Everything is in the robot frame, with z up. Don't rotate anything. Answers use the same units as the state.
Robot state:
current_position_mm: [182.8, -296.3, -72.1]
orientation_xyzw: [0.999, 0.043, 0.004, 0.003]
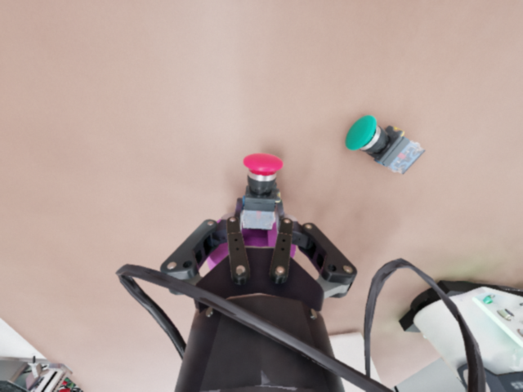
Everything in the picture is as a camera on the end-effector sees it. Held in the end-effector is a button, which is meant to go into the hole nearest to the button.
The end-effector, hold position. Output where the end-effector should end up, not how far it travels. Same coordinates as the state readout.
[182.8, -296.3, -72.1]
